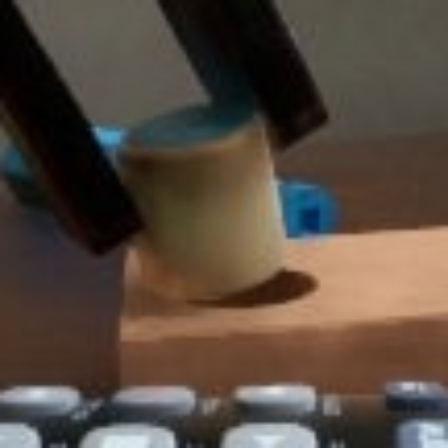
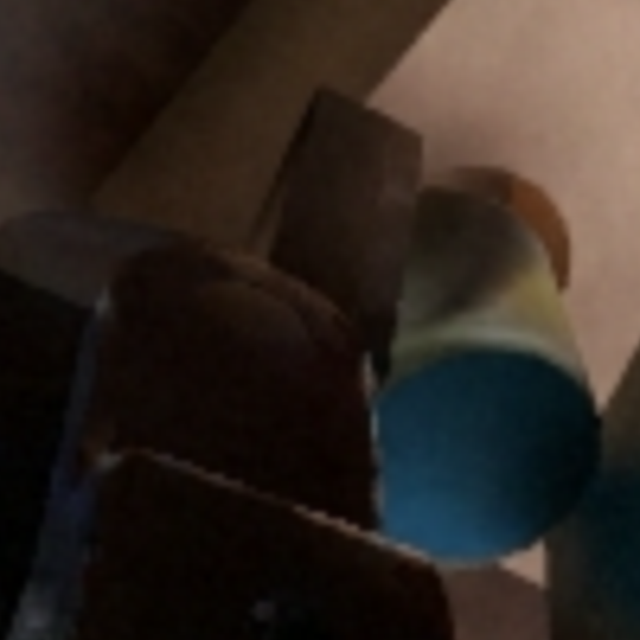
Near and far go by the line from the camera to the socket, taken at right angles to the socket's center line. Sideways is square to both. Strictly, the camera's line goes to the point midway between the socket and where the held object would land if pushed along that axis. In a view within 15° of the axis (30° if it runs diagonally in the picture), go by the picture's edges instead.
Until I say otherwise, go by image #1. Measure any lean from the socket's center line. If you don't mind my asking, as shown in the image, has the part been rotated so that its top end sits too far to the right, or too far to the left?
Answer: Its top end sits 8° too far to the left.

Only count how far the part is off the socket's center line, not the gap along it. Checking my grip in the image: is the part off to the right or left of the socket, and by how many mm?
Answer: Left, 3.1 mm

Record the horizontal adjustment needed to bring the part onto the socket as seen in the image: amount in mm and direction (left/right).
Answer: 3.1 mm right

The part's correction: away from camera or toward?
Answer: Away from the camera.

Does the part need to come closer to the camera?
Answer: No.

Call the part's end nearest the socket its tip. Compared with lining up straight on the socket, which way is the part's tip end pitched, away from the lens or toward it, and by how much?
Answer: Away from the lens, 9°

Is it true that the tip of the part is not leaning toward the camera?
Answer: Yes

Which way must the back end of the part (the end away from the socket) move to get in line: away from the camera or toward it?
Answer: Away from the camera
